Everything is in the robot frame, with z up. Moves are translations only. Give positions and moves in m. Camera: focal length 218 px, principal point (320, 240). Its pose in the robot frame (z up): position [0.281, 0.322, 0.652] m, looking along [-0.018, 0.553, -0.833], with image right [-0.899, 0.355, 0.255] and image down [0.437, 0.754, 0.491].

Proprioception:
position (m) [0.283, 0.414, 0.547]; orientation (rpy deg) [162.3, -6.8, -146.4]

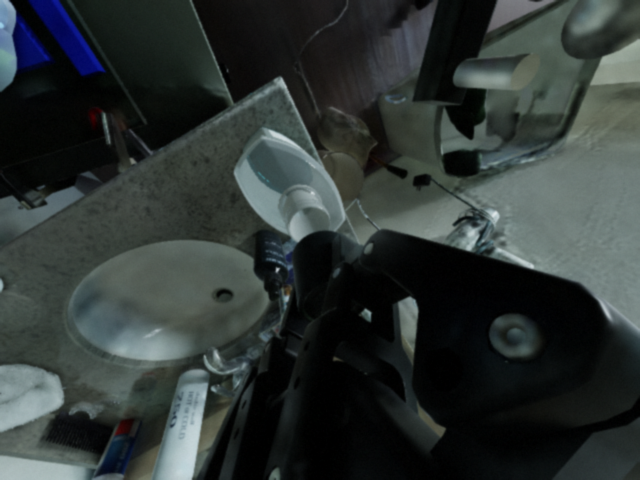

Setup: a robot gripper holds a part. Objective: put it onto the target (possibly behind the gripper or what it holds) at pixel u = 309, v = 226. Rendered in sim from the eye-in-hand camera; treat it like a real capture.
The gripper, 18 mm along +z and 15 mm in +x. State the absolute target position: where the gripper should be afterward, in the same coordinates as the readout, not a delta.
[0.298, 0.414, 0.565]

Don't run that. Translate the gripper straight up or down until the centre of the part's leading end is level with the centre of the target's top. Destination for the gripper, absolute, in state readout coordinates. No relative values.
[0.283, 0.414, 0.516]
